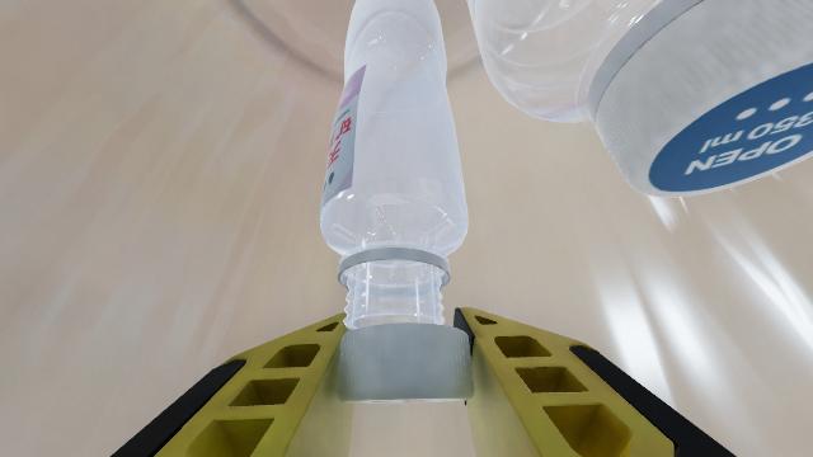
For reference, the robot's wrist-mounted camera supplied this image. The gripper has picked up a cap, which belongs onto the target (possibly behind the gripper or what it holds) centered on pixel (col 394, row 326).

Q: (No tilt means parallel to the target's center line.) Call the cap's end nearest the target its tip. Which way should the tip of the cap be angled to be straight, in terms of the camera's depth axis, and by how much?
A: Toward the camera, 3.2°

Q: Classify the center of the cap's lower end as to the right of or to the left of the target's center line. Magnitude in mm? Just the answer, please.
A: right, 3 mm

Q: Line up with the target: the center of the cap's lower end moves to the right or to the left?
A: left

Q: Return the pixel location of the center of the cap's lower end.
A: x=405, y=339

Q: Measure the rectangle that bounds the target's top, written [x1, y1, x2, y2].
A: [342, 313, 444, 334]

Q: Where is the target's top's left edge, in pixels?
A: x=343, y=326

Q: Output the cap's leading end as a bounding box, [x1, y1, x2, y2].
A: [342, 322, 468, 350]

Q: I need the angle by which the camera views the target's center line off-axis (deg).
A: 79.0 degrees

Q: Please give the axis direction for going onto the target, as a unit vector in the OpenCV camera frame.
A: [-0.02, -0.86, 0.51]

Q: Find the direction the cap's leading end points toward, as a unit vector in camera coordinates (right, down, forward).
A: [-0.02, -0.83, 0.56]

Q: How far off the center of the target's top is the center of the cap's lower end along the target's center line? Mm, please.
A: 4 mm

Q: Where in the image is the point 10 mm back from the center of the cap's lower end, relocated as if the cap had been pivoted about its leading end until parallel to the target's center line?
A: x=405, y=380

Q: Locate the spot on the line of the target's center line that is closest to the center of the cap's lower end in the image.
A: x=394, y=339

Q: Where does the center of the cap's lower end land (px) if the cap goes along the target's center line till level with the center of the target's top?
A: x=404, y=326
